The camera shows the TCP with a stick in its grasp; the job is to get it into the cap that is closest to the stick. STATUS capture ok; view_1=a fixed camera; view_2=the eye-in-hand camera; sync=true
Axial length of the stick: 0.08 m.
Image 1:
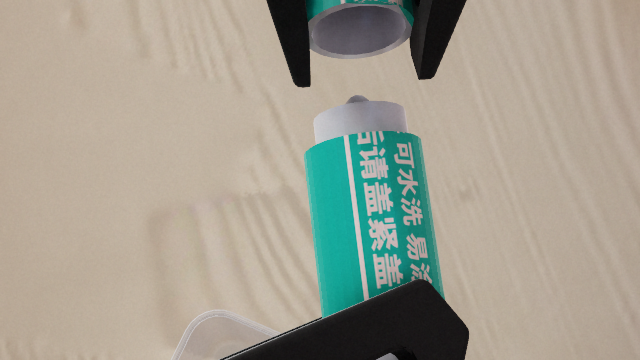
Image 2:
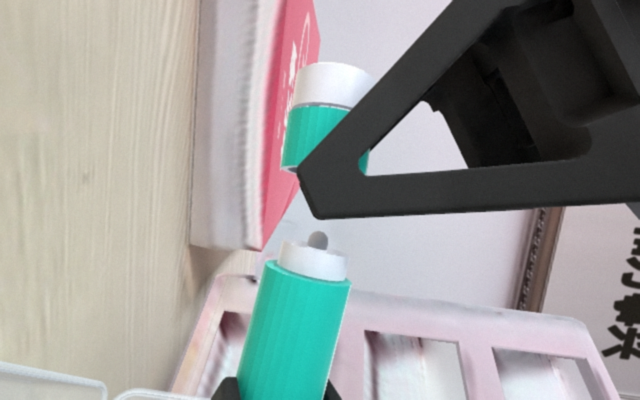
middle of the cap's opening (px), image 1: [358, 31]
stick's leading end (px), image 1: [356, 95]
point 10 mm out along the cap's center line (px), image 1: [363, 71]
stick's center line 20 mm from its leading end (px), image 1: [368, 185]
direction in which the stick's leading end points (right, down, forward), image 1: [-0.11, -0.96, 0.24]
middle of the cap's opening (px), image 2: [323, 174]
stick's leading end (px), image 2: [320, 231]
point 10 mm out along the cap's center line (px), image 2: [318, 207]
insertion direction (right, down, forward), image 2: [0.14, -0.99, 0.06]
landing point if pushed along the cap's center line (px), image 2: [328, 173]
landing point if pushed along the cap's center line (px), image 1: [349, 28]
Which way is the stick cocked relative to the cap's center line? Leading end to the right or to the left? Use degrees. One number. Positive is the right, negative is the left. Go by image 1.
-1.2
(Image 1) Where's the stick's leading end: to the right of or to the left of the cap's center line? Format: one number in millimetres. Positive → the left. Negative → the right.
+2.1
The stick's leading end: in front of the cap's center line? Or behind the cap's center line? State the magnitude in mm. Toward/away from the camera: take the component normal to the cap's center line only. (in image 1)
in front, 1.7 mm
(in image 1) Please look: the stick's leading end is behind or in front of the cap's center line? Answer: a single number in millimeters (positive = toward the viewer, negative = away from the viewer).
+1.7
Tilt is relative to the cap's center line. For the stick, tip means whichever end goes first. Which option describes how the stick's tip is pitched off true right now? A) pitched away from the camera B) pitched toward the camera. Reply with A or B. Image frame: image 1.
B
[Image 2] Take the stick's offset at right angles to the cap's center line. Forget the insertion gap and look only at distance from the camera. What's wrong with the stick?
Too close to the camera.
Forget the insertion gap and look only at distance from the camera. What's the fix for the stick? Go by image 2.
Move it away from the camera.
